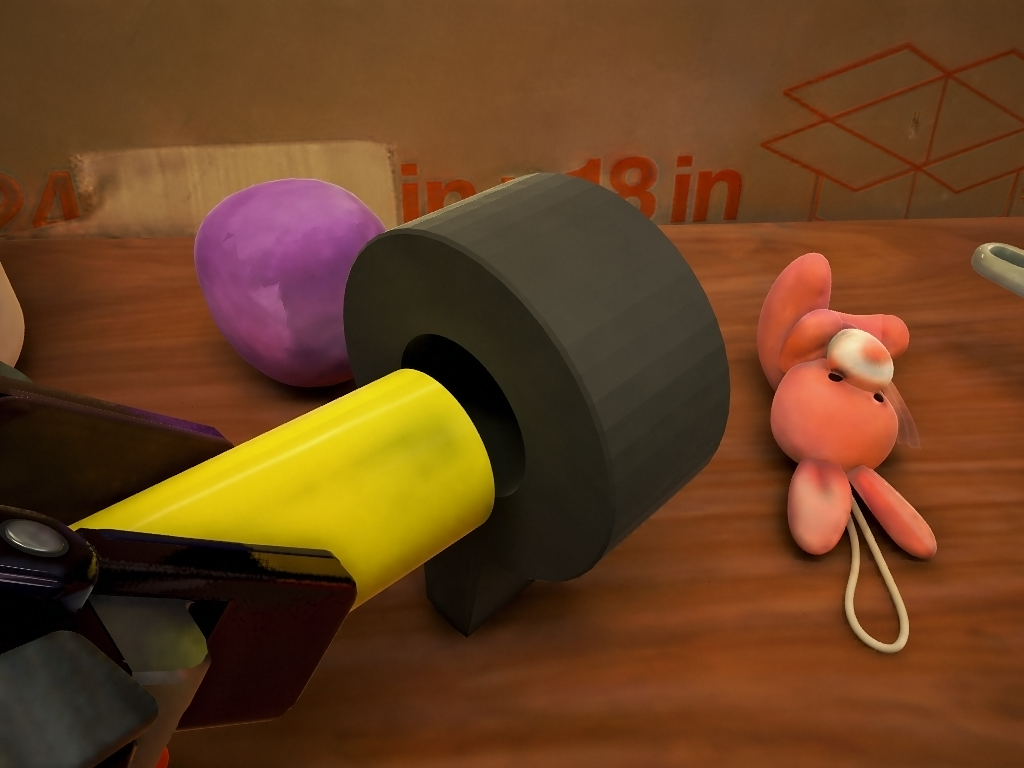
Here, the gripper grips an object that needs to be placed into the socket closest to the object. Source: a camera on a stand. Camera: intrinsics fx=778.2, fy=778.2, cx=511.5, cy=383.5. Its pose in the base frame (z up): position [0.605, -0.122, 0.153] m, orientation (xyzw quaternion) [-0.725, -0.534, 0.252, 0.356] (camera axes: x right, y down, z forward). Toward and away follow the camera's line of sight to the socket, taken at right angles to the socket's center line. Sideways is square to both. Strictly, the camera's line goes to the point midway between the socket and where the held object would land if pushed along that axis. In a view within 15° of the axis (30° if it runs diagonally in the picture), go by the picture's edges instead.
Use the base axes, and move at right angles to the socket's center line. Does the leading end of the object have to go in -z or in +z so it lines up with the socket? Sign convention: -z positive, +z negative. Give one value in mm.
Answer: -4
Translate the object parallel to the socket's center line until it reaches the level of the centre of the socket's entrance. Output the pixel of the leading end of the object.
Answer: x=459, y=434
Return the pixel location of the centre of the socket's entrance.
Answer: x=459, y=417
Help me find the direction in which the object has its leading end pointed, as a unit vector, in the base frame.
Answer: [-0.44, 0.90, -0.04]
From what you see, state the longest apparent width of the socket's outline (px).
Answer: 183 px
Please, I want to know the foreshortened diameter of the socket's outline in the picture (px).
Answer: 92 px
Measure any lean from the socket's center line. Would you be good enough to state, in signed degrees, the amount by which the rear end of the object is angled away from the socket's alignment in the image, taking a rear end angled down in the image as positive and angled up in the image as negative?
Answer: -3°
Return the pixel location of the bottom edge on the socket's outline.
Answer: x=508, y=495
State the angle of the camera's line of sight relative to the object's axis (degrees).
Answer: 62°
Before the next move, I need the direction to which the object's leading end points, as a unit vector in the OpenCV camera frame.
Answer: [0.72, -0.39, 0.57]
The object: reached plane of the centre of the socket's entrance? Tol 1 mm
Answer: No
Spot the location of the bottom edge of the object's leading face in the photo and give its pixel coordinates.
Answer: x=480, y=524
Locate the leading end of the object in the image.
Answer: x=437, y=448
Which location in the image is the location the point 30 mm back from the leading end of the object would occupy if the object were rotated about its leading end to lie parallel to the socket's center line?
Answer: x=284, y=546
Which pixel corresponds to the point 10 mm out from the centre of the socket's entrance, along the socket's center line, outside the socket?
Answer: x=414, y=446
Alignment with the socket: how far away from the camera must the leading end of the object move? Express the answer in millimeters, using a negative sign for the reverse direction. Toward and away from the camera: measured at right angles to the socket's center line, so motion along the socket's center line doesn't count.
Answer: -3
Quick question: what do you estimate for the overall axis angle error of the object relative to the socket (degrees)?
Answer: 3°
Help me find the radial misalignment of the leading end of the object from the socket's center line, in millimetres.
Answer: 4 mm
